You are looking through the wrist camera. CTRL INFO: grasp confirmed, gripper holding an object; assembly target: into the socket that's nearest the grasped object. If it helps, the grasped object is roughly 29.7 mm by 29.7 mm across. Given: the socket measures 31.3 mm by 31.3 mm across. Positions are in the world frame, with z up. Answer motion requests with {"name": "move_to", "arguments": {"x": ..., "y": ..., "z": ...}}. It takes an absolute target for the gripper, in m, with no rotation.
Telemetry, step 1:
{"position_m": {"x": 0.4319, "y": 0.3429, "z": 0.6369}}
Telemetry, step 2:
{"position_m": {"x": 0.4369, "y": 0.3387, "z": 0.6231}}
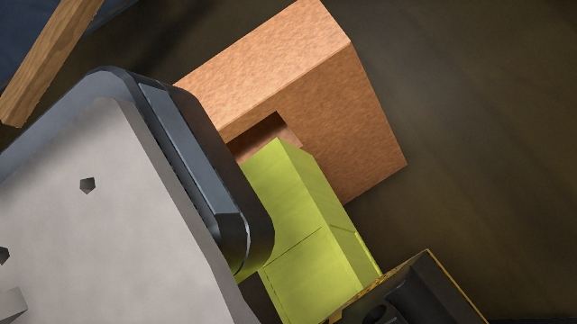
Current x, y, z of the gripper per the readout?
{"x": 0.4369, "y": 0.3387, "z": 0.6231}
